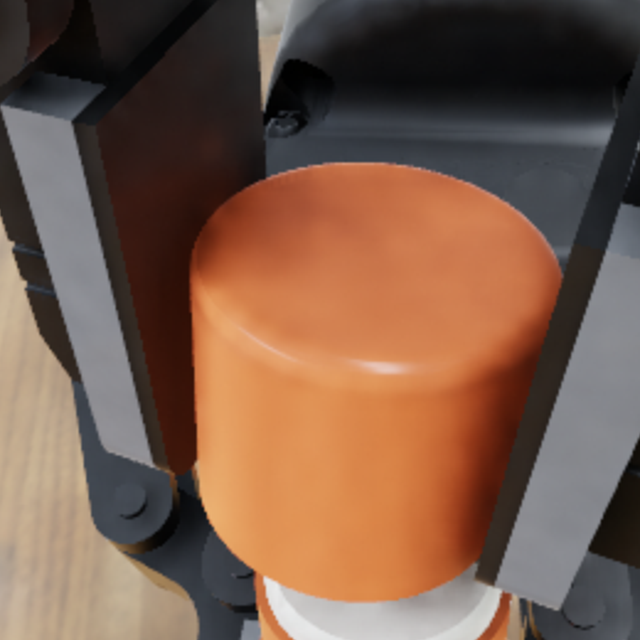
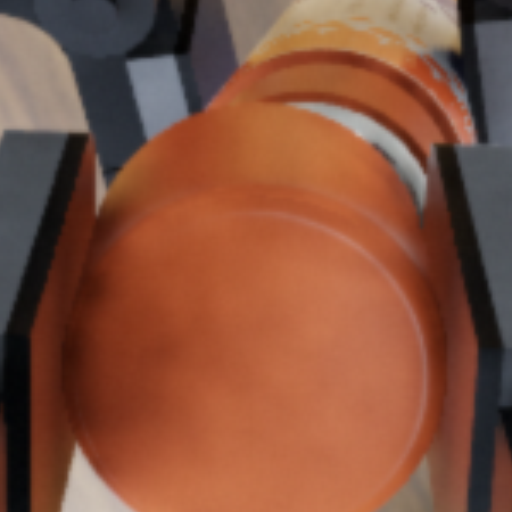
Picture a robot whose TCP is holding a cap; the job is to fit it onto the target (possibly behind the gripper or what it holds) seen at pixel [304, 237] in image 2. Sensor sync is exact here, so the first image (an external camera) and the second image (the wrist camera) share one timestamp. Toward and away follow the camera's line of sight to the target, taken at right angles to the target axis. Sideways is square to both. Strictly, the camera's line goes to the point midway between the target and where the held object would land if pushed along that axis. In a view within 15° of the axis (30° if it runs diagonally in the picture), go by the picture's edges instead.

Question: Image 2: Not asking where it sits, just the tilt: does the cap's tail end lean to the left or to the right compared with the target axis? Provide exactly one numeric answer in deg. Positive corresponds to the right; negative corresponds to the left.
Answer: 8

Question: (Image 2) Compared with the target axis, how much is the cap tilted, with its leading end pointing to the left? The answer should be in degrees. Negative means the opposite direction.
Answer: 8

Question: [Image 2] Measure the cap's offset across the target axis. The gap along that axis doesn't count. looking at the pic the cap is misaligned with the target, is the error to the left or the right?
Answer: to the left

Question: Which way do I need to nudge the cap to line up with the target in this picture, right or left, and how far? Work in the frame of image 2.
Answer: Right, 2.4 mm

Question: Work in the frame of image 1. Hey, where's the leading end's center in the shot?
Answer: (350, 475)

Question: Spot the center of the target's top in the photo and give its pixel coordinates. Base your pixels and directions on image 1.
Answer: (380, 553)

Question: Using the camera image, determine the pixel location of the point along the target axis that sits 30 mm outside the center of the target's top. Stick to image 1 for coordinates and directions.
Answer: (373, 284)

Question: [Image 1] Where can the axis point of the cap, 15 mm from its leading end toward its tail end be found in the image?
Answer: (365, 349)

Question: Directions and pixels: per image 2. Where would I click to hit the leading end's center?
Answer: (257, 265)

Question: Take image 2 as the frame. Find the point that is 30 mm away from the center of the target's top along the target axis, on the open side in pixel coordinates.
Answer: (253, 345)

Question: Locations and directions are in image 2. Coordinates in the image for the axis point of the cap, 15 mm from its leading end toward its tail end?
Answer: (256, 330)

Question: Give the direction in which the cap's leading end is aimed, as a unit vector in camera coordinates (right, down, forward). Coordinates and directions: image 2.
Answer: [-0.03, -0.19, 0.98]

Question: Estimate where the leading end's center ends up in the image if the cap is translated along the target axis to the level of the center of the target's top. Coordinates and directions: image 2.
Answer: (273, 235)

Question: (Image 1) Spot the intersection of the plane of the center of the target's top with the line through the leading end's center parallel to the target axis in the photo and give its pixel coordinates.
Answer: (354, 546)
